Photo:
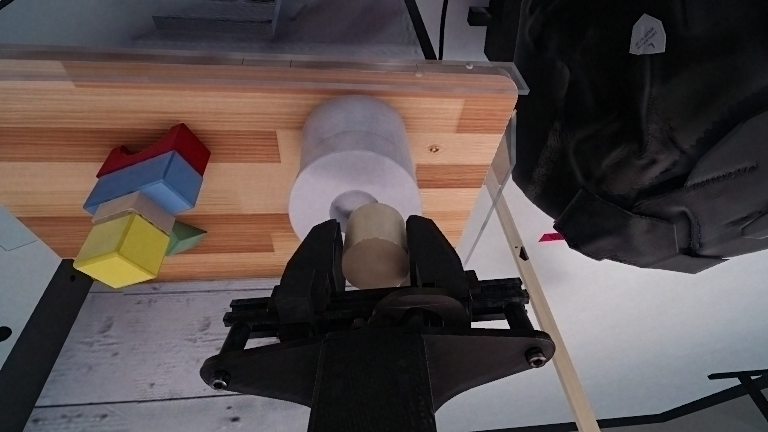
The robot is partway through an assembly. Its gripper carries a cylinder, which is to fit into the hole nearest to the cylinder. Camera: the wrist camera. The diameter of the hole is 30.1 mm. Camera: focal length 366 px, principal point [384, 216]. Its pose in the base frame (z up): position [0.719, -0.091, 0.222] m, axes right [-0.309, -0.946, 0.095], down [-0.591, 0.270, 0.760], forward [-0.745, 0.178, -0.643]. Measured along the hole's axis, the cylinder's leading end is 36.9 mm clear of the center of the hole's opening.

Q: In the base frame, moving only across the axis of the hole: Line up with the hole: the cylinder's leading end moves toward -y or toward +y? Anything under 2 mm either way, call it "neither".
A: +y
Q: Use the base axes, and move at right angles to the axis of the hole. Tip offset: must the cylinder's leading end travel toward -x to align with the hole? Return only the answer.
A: yes
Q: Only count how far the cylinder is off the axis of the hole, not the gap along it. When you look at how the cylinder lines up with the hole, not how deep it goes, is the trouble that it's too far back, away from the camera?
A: No
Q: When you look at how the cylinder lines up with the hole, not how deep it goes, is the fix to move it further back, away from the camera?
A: Yes
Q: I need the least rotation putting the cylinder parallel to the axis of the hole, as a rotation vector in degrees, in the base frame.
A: [0, -1, 0]
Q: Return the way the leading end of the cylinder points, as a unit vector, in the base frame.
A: [-0.36, 0.04, -0.93]
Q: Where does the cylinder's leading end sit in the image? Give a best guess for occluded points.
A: [375, 228]
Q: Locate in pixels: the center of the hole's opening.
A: [355, 213]
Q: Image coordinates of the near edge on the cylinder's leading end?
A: [377, 202]
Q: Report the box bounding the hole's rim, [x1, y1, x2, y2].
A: [329, 190, 381, 235]
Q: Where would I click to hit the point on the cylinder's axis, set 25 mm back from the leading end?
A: [375, 259]
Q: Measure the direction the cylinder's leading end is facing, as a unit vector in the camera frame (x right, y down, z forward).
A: [-0.02, -0.49, 0.87]
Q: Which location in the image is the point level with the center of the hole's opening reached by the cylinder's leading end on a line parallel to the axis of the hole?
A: [375, 193]
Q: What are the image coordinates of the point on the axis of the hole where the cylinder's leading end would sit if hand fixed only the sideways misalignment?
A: [352, 251]
